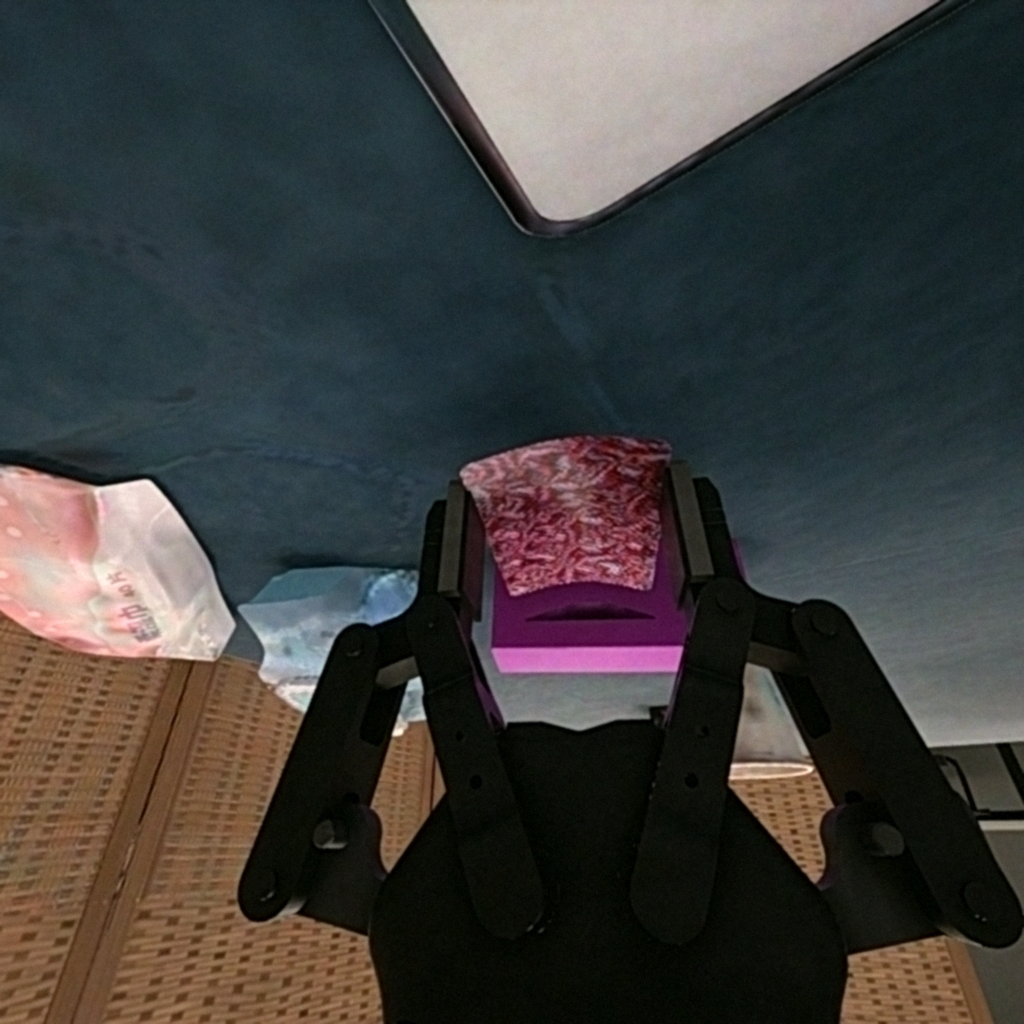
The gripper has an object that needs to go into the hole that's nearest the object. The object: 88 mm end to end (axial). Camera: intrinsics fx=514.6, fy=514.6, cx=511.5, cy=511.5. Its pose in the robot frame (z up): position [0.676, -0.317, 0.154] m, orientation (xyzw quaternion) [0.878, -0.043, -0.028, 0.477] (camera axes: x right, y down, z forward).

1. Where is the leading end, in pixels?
(579, 587)
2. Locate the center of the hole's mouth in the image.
(588, 610)
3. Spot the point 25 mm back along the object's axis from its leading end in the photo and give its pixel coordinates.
(576, 558)
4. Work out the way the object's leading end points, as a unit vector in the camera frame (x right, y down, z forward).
[0.16, 0.54, 0.82]
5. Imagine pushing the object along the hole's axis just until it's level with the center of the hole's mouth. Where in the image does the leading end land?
(579, 615)
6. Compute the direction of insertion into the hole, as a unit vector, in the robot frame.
[0.00, -1.00, 0.00]
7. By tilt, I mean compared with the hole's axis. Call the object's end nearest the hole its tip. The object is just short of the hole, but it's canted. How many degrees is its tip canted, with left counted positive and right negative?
-4°
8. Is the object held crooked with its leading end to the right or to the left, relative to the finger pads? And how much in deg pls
0°
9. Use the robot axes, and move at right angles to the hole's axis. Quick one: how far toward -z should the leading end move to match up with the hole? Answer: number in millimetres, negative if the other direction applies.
2.2
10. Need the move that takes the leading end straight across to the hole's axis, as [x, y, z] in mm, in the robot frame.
[4.4, 0.0, -2.2]
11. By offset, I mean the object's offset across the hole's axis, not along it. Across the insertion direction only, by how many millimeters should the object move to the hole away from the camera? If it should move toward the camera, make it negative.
+2.6 mm
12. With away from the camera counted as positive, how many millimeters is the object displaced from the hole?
-2.6 mm
